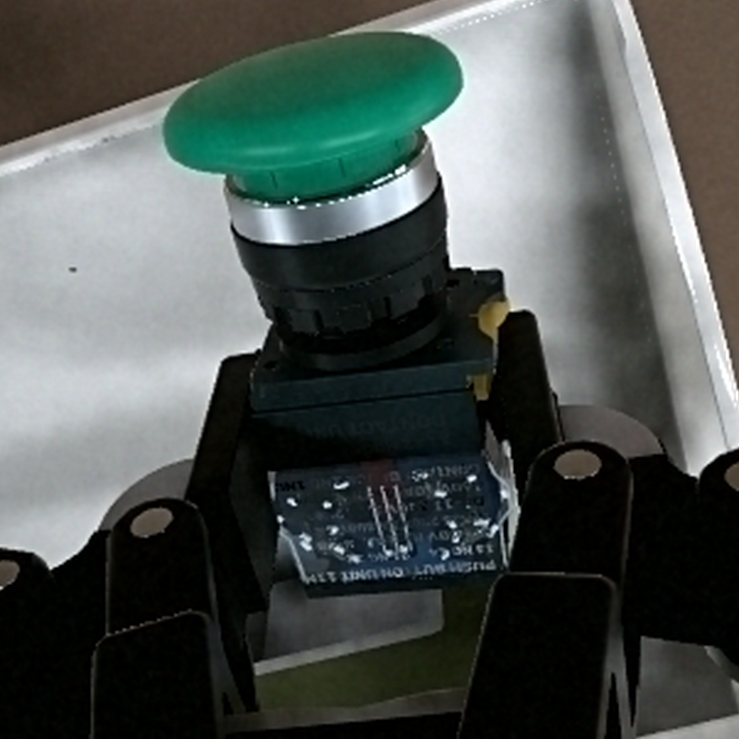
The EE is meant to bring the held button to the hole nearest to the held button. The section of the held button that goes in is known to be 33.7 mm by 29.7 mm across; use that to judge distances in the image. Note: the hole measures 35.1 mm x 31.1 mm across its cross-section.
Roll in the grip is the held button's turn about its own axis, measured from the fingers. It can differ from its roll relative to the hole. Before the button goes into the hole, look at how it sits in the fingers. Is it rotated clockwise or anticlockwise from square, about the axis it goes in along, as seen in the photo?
It's rotated clockwise from square.
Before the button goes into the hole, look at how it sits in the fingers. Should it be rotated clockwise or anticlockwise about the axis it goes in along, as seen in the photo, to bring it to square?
It should be rotated anticlockwise.
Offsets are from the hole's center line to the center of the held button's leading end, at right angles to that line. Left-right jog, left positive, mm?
16.9 mm
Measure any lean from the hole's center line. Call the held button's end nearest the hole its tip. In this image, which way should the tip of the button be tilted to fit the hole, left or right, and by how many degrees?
Right, 8 degrees
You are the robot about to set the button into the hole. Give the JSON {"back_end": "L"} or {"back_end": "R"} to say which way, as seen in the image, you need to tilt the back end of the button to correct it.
{"back_end": "L"}
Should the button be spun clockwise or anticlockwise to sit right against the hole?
anticlockwise
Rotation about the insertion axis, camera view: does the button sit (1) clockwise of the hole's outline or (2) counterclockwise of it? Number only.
1
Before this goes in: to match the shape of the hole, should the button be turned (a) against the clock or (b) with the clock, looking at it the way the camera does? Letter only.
a
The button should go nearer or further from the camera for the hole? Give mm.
Further, 12.1 mm.
